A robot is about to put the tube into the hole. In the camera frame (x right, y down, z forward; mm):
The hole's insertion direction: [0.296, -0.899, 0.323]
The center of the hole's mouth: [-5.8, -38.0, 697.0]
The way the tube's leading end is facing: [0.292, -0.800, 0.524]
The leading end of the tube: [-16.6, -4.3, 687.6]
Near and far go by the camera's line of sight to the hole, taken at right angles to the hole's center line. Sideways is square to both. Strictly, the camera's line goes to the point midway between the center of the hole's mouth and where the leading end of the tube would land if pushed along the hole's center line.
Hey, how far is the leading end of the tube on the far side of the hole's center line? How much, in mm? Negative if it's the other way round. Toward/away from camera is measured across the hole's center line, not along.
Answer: 2.6

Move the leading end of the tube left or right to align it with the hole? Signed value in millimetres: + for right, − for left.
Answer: -0.4

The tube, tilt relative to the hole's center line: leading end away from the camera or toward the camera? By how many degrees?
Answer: away, 12.7°

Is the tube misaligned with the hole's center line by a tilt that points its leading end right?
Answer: yes
